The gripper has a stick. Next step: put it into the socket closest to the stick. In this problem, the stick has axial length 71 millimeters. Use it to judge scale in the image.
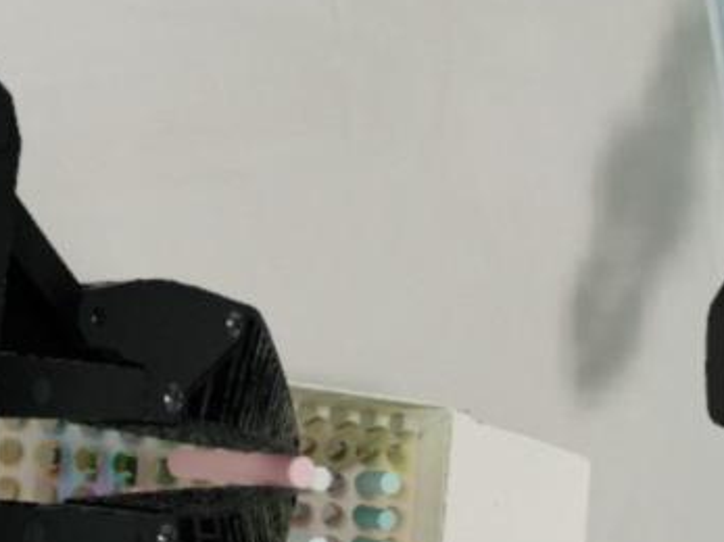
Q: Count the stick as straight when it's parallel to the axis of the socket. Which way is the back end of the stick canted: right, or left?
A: It's canted right.

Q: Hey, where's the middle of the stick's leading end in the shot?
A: (179, 463)

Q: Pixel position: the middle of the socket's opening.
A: (163, 467)

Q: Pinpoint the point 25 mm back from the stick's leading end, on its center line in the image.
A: (216, 466)

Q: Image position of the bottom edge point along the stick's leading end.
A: (179, 477)

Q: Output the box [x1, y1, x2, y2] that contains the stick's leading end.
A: [167, 449, 191, 477]

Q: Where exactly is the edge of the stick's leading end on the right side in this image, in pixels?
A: (191, 463)

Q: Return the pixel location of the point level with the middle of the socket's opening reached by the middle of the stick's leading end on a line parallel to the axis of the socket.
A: (156, 461)
